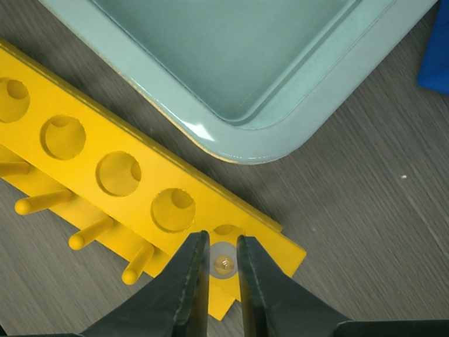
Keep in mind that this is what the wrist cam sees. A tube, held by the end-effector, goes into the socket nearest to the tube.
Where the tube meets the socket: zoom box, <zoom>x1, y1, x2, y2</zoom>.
<zoom>160, 170, 310, 320</zoom>
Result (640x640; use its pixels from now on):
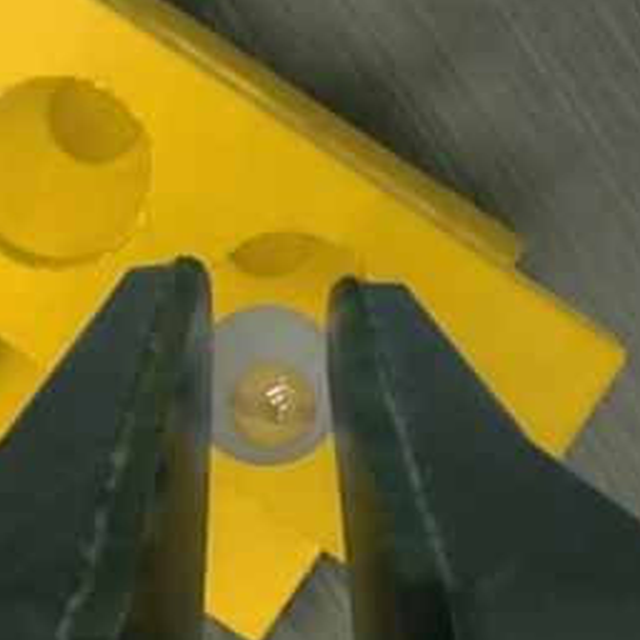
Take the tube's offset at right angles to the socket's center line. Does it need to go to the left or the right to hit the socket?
right
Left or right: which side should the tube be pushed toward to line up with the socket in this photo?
right
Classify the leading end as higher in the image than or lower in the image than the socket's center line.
lower
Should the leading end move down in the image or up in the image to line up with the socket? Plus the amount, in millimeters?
up, 8.6 mm
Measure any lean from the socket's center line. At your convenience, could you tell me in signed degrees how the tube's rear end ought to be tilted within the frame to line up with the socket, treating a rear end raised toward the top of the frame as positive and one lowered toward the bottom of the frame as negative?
-14.6°
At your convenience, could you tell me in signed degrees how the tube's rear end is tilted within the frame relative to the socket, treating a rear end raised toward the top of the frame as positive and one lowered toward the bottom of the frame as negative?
+14.6°
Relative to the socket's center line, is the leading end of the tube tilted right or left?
right
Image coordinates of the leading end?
[273, 406]
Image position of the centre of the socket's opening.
[289, 327]
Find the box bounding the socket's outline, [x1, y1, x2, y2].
[194, 232, 384, 421]
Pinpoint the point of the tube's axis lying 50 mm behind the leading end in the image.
[269, 394]
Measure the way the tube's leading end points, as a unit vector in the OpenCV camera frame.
[0.01, 0.23, 0.97]
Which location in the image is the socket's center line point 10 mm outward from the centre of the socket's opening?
[293, 345]
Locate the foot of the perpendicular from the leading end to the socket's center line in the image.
[290, 330]
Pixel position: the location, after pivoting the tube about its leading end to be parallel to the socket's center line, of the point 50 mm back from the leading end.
[293, 542]
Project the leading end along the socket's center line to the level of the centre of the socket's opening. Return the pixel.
[272, 402]
